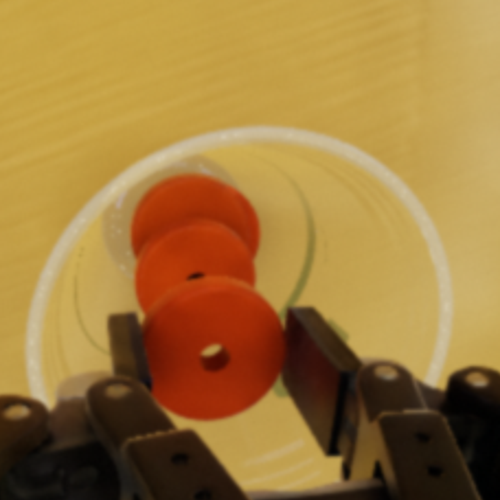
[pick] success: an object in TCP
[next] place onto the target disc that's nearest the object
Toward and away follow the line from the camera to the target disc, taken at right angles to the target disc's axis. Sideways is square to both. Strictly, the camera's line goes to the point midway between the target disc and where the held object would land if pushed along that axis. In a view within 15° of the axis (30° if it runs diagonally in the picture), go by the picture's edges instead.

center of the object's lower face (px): (208, 342)
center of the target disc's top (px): (197, 284)
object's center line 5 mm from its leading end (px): (211, 351)
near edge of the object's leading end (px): (178, 282)
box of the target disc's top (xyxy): [137, 225, 256, 340]
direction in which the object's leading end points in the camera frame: [-0.05, -0.36, 0.93]
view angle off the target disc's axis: 22.8°
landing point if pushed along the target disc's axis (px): (186, 295)
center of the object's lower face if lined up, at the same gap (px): (221, 330)

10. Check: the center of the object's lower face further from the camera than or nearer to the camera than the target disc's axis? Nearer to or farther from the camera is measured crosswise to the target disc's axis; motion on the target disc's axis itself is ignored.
further

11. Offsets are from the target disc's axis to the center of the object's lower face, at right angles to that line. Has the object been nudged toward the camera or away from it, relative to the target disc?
Away from it

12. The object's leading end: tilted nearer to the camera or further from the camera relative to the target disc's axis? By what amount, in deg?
0.5° nearer

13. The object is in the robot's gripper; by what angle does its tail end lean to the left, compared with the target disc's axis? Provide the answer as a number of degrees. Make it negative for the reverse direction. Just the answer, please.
0.4
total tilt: 0.6°
